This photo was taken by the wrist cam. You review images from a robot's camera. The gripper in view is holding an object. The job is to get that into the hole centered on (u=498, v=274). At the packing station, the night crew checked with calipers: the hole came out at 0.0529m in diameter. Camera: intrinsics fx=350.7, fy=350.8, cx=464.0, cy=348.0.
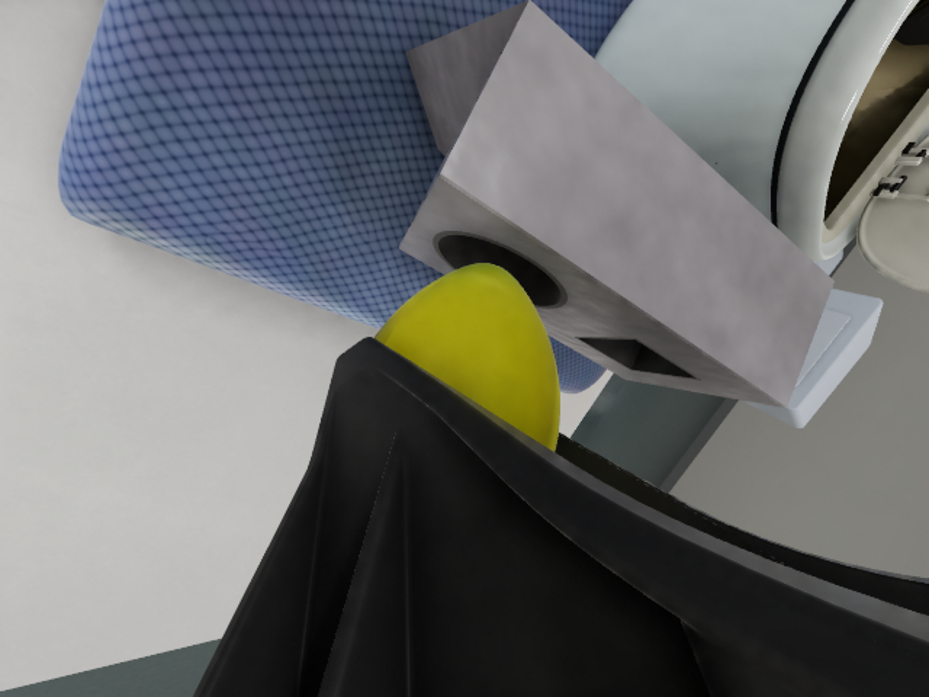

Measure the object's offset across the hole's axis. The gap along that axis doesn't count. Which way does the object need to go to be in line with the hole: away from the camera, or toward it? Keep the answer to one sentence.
It needs to go away from the camera.

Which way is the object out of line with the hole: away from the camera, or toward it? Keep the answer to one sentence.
It is out of line toward the camera.

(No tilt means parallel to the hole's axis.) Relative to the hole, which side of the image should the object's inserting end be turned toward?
Right

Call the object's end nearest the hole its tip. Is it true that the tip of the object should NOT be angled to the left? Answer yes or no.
yes

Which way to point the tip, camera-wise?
Toward the camera.

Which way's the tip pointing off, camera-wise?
Away from the camera.

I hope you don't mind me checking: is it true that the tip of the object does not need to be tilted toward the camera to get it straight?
No
